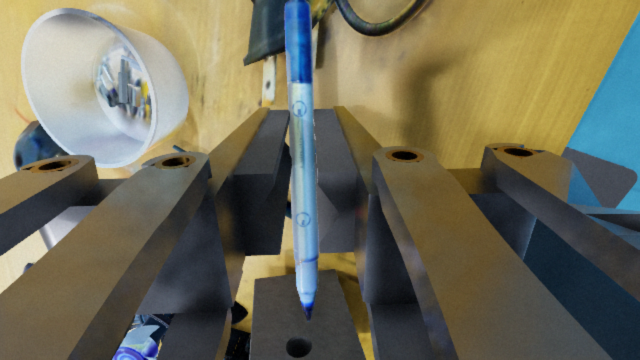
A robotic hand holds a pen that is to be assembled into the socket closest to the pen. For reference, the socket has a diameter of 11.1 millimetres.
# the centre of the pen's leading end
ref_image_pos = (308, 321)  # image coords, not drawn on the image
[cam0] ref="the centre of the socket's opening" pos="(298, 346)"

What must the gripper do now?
Swing the pen's tail end 11 degrees to the near side, pivoting on its leading end. Shift the pen 5 mm left and 1 mm to the near side. Then push it straight in.
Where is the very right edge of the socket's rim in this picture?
(312, 344)
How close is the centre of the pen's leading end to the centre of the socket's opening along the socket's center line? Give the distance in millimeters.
12 mm
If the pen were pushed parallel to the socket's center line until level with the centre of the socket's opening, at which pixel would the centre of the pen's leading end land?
(309, 343)
